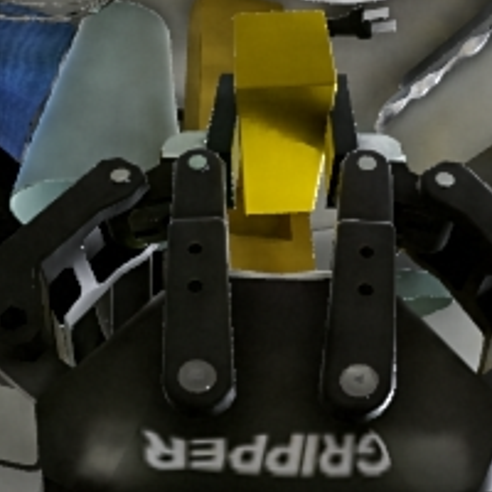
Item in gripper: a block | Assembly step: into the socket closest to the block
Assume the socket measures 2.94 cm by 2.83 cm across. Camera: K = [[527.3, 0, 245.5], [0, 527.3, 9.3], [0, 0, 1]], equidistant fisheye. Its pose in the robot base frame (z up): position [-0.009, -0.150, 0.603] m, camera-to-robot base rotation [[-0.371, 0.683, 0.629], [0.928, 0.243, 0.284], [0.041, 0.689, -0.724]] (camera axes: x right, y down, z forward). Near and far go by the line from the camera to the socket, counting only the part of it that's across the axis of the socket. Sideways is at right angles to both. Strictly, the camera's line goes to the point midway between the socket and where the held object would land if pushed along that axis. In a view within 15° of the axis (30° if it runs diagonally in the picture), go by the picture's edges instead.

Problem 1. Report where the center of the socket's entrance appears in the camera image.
(259, 206)

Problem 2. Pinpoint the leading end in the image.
(277, 182)

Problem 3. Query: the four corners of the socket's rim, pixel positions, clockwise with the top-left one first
(227, 171), (286, 180), (292, 240), (228, 234)

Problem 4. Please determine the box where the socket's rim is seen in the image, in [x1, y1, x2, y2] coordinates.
[227, 171, 292, 240]

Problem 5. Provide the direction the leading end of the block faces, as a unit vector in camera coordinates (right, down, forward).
[0.03, 0.71, 0.70]

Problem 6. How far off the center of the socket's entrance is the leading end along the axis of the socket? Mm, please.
18.8 mm

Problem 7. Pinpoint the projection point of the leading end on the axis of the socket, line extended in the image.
(278, 186)

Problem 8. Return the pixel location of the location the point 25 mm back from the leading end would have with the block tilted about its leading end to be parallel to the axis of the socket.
(305, 151)

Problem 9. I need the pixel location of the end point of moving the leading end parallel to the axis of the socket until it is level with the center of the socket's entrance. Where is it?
(258, 201)

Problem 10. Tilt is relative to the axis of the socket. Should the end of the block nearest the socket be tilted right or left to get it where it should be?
left

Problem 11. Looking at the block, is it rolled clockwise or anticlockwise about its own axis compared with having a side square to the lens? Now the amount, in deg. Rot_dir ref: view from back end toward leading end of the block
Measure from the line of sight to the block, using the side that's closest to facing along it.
5.8° anticlockwise

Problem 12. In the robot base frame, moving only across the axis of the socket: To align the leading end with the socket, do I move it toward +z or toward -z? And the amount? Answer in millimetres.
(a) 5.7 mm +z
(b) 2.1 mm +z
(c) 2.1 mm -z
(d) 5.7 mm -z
b

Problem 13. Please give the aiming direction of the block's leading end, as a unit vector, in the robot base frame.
[0.92, 0.40, -0.01]

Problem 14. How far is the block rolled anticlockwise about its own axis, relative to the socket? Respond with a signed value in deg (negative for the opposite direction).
-0.4

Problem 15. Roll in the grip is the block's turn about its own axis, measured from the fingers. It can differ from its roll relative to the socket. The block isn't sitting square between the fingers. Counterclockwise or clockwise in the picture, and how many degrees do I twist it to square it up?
Clockwise, 4.7°

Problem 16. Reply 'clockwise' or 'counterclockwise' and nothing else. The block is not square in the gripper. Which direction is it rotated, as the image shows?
counterclockwise

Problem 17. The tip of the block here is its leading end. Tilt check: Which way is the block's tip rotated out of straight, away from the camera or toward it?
The tip is rotated 16.6° away from the camera.

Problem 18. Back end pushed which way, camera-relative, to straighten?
Away from the camera.

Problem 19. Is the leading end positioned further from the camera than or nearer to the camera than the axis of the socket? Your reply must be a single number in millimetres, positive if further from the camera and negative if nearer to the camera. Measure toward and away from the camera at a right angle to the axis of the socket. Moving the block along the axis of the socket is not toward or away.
1.4
